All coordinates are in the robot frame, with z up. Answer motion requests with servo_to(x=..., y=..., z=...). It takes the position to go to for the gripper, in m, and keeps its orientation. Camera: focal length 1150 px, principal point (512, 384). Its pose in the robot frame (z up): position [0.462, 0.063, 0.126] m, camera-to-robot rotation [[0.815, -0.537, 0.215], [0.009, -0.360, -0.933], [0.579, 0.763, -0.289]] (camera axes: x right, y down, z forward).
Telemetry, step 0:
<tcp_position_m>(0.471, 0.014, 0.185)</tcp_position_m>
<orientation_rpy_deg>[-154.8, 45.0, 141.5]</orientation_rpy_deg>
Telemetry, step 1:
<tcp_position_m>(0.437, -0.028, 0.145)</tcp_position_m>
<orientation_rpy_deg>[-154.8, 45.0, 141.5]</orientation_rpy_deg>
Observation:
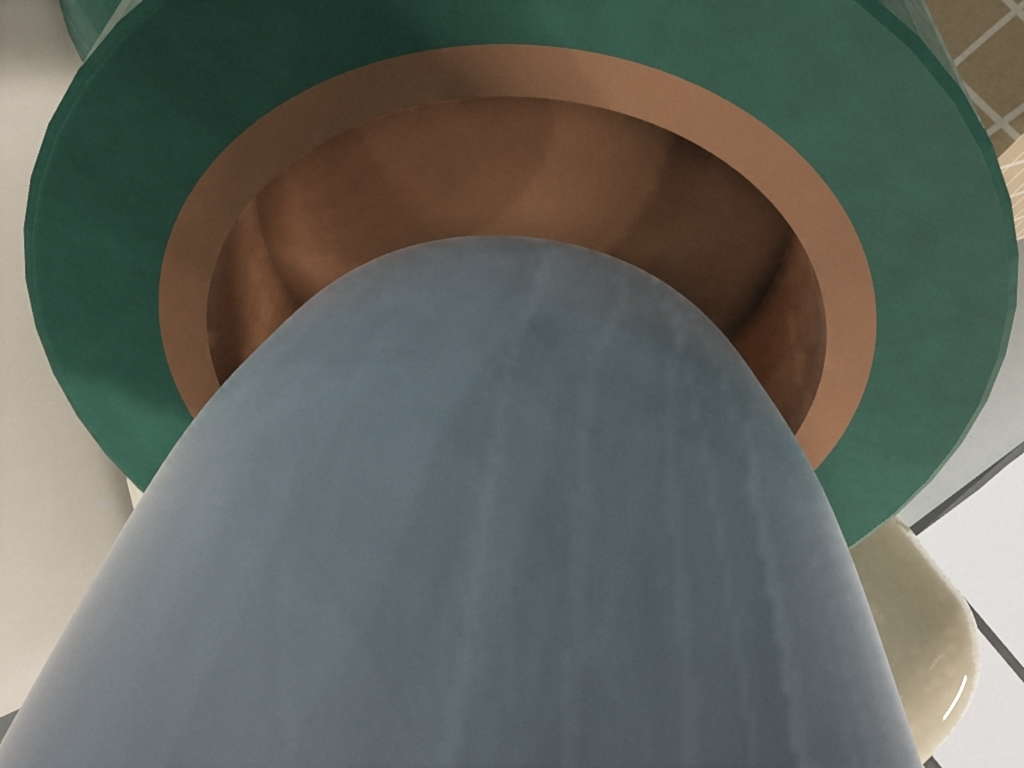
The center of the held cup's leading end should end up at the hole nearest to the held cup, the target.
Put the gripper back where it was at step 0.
servo_to(x=0.471, y=0.014, z=0.185)

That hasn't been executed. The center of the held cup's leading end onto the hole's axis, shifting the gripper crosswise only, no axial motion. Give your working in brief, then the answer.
Now at (0.437, -0.028, 0.145)
Move by (0.000, 0.001, 0.000)
x: 0.437 + 0.000 = 0.437
y: -0.028 + 0.001 = -0.027
z: 0.145 + 0.000 = 0.145
So: servo_to(x=0.437, y=-0.027, z=0.145)
